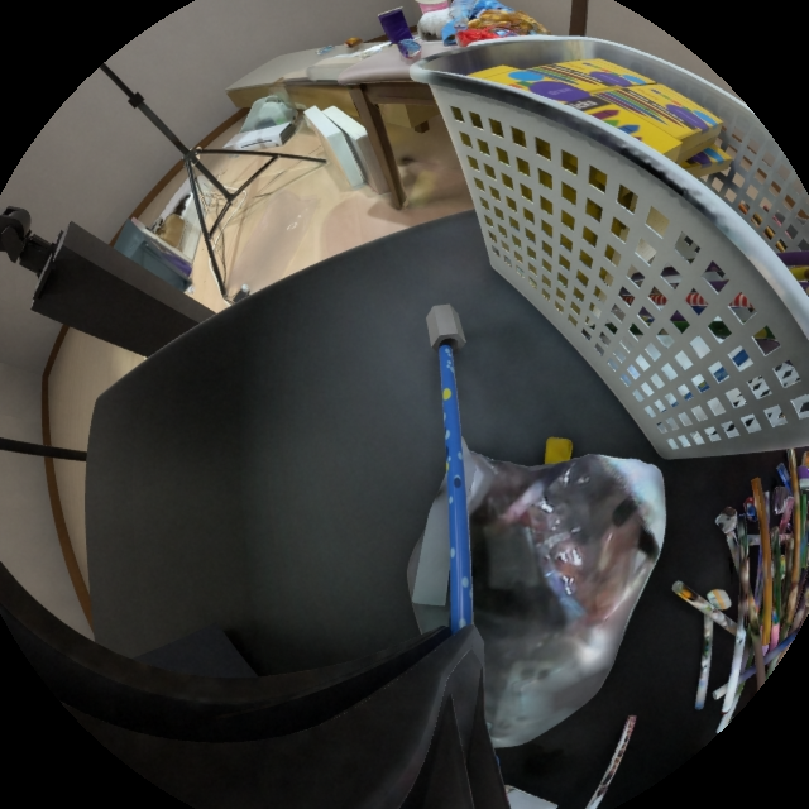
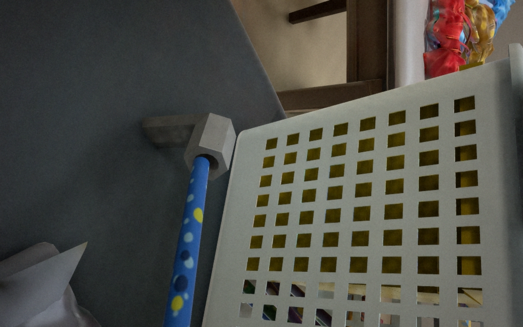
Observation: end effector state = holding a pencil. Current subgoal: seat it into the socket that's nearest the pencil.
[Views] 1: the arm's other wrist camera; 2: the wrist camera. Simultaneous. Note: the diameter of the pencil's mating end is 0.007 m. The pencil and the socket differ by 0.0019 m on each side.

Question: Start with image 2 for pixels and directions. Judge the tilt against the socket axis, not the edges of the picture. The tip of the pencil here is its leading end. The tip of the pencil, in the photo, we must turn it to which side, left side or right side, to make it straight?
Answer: right
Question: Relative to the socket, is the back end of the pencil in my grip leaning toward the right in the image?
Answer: Yes
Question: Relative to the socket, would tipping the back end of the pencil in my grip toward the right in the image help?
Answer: No
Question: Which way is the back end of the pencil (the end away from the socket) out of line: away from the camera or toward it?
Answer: Toward it
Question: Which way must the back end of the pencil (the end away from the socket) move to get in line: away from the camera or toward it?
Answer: Away from the camera
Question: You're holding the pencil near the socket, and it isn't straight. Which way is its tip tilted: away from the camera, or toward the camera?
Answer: away
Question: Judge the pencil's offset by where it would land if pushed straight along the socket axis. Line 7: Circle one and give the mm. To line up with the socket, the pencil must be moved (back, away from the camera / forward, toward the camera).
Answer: Back, away from the camera, 1.6 mm
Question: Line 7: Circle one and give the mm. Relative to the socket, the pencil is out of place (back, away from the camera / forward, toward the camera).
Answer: Forward, toward the camera, 1.6 mm
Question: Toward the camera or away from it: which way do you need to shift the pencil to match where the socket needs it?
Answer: Away
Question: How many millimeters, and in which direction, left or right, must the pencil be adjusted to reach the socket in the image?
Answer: 1.9 mm, right
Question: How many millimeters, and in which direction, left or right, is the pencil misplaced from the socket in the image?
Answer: 1.9 mm, left
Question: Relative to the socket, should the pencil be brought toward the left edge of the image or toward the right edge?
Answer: It should be brought toward the right edge.
